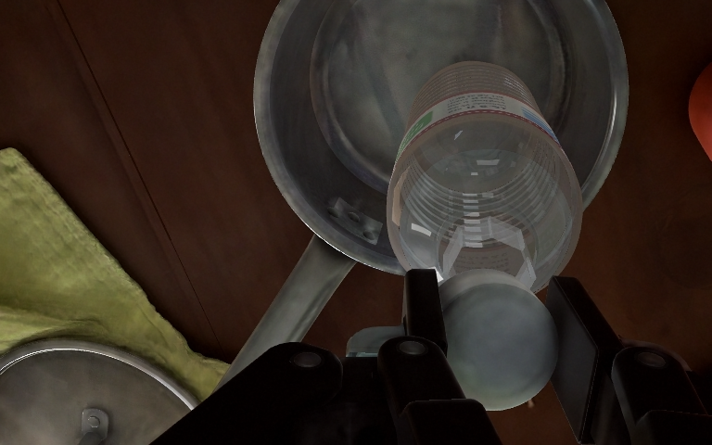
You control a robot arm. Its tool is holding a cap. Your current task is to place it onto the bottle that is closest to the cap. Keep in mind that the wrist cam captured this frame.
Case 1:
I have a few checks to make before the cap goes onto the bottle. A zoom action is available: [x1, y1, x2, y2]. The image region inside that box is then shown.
[320, 185, 580, 445]
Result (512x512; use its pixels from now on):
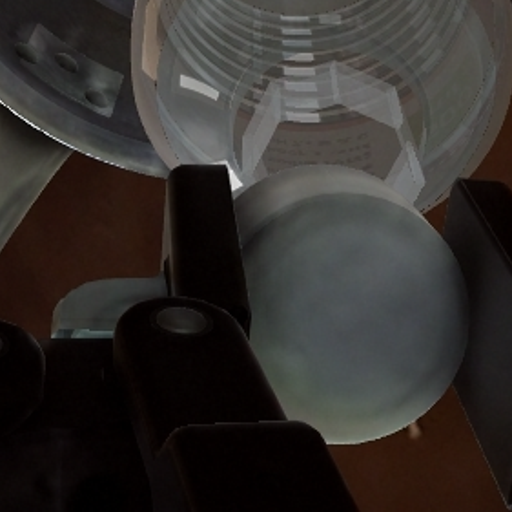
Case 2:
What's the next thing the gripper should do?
Tilt the cap's tail end 8° to the left and 13° further from the camera, pivoting on its leading end. Shift the cap 3 mm to the right and 4 mm nearer to the camera. Then slide it straight on.
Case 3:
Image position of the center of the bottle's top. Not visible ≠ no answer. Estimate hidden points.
[332, 178]
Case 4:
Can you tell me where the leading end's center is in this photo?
[318, 282]
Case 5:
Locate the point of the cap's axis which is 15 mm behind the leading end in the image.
[340, 318]
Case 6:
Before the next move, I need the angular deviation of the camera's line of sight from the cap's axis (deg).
18°
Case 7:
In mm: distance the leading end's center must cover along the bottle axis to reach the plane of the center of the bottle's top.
21 mm
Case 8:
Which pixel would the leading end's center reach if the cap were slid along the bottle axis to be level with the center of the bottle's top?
[312, 207]
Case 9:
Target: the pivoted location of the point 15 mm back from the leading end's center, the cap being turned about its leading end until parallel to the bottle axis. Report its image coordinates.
[323, 347]
